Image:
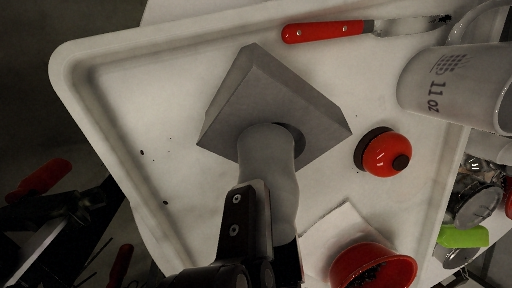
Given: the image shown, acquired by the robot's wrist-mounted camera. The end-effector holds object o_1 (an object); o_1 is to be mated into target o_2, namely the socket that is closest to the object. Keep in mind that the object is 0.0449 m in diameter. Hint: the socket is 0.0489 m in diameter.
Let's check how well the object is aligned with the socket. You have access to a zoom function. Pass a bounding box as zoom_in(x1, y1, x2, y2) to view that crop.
zoom_in(200, 70, 360, 230)
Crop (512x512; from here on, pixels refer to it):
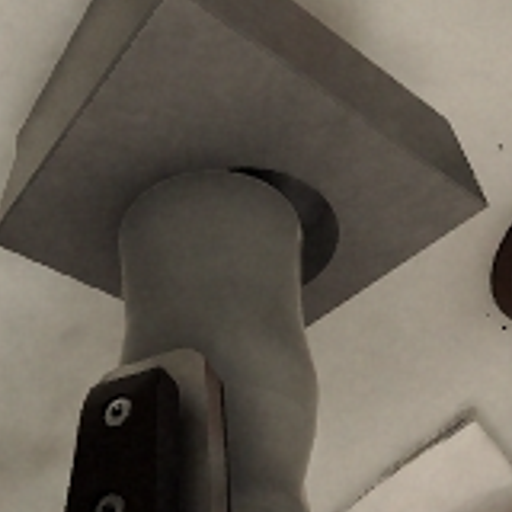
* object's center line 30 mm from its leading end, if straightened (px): [211, 347]
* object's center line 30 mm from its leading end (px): [213, 341]
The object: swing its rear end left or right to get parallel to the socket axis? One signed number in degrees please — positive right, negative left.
-1.2
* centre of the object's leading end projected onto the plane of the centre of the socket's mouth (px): [209, 238]
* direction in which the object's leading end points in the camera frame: [0.01, -0.66, 0.75]
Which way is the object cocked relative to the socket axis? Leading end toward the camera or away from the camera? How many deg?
away, 4.1°
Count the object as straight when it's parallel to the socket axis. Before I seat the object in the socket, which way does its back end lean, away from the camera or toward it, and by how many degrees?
Toward the camera, by 4.1 degrees.
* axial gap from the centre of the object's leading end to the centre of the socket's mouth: 2.3 mm
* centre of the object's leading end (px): [210, 244]
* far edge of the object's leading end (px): [213, 305]
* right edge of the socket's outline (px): [338, 240]
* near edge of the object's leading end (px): [205, 170]
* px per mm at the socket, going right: 4.0
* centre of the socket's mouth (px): [239, 243]
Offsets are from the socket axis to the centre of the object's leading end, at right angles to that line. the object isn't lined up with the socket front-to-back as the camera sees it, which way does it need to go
back, away from the camera
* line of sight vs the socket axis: 46.5°
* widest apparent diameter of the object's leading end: 183 px
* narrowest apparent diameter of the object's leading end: 135 px
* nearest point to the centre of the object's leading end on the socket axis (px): [239, 249]
